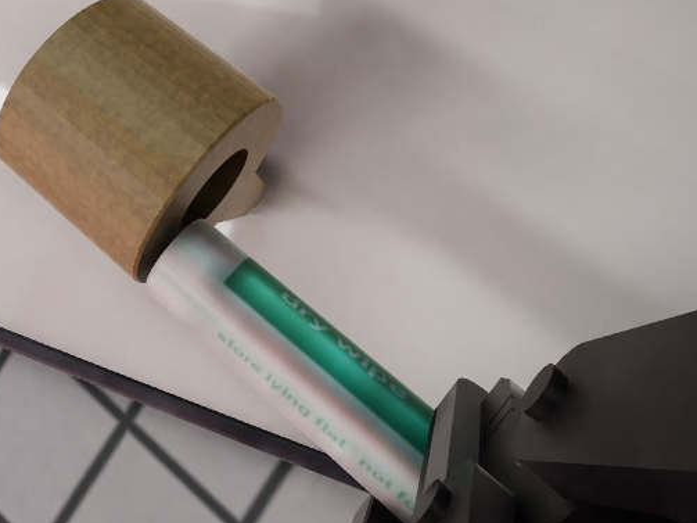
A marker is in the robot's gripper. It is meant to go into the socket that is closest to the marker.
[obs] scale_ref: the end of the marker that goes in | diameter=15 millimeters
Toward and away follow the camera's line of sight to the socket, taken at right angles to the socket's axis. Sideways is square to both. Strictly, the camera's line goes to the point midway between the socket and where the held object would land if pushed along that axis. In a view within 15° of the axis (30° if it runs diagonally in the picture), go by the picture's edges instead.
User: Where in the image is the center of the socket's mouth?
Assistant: [214, 192]
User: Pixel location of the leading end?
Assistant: [172, 250]
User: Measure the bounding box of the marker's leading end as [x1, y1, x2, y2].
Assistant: [141, 214, 201, 287]
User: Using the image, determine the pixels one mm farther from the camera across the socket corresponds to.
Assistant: 1.3
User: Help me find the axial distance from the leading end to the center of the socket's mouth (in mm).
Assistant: 1
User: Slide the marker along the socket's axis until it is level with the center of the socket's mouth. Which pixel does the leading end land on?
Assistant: [166, 245]
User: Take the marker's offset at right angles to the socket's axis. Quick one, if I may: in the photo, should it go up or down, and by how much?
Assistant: Up, 12 mm
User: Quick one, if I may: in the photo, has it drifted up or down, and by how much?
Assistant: Down, 12 mm
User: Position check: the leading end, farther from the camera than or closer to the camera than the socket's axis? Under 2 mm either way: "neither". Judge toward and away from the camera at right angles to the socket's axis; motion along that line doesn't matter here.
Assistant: closer
